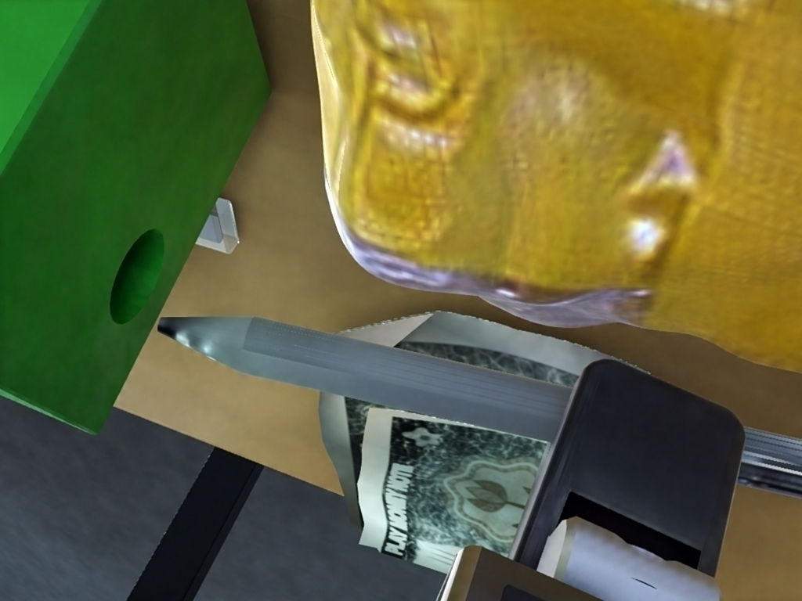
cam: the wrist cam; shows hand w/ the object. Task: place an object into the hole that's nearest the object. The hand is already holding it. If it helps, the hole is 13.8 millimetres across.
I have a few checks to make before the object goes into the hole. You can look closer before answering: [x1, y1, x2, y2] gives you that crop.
[0, 131, 470, 601]
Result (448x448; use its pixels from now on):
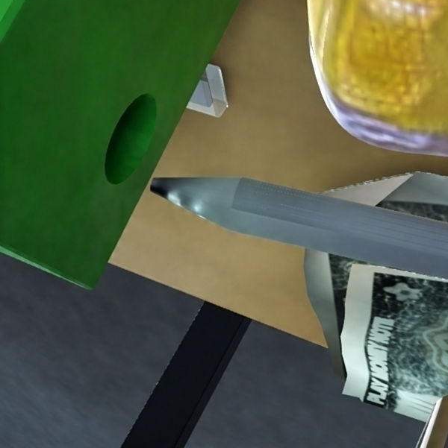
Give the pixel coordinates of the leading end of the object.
(152, 184)
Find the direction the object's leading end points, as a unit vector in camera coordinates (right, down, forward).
[-0.98, -0.21, 0.00]
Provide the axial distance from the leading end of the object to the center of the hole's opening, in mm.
5
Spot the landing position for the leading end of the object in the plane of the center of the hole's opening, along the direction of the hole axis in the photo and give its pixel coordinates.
(117, 170)
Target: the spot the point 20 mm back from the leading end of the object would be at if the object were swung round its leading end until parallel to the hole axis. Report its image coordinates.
(283, 238)
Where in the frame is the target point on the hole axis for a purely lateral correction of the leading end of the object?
(166, 153)
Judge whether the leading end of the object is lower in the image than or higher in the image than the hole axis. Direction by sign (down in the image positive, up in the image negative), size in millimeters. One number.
+5
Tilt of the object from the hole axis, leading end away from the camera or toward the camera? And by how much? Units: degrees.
6 deg toward
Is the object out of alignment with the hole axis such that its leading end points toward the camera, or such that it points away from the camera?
toward
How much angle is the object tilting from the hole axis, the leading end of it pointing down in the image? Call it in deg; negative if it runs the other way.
+10
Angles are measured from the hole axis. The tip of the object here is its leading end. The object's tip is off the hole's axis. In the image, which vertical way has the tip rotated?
Down
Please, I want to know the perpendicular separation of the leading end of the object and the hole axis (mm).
5
